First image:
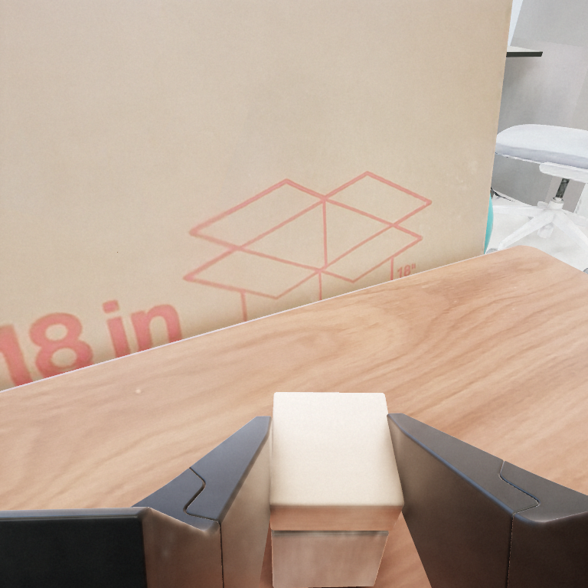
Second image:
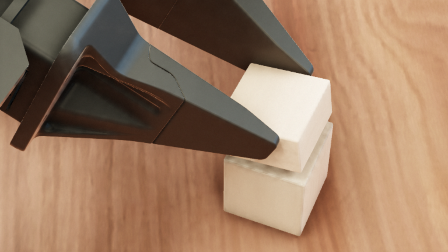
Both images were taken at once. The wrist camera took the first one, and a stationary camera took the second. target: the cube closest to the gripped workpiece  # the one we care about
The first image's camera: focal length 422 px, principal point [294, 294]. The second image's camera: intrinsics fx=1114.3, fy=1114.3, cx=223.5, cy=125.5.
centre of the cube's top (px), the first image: [326, 479]
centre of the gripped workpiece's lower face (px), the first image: [328, 472]
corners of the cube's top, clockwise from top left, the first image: [273, 432], [370, 433], [390, 536], [270, 536]
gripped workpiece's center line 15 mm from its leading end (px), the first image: [332, 443]
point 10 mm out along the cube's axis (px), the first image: [329, 456]
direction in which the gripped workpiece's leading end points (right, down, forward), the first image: [0.00, 0.74, 0.67]
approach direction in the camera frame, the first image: [-0.04, 0.82, 0.57]
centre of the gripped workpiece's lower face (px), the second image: [277, 133]
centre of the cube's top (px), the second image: [278, 140]
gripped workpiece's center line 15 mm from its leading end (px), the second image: [273, 101]
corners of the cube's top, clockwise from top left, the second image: [253, 97], [334, 122], [305, 186], [221, 159]
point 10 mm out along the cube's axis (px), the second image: [279, 121]
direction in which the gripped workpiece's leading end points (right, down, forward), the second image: [0.11, 0.69, 0.72]
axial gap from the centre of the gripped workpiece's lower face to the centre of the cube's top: 4.1 mm
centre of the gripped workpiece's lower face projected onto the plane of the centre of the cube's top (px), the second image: [276, 140]
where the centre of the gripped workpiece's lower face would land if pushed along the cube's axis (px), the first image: [327, 481]
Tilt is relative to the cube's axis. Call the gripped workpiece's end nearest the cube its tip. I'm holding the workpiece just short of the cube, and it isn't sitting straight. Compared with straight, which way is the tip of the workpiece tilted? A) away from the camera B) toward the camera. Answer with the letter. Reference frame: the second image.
B
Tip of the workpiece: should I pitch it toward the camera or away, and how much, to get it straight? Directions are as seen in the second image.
Away, 4°
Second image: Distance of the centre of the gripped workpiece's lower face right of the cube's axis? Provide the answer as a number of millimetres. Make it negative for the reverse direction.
-0.6
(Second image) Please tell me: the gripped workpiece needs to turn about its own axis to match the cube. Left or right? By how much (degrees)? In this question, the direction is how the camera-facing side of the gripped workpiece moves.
right, 1°
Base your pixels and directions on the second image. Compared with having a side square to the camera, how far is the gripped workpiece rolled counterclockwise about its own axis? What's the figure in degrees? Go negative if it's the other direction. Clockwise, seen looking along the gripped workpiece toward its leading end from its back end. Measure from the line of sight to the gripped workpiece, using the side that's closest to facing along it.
-27
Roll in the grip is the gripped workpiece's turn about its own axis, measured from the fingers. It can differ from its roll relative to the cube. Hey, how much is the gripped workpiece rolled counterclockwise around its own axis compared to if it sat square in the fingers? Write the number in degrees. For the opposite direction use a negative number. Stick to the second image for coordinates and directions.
-2
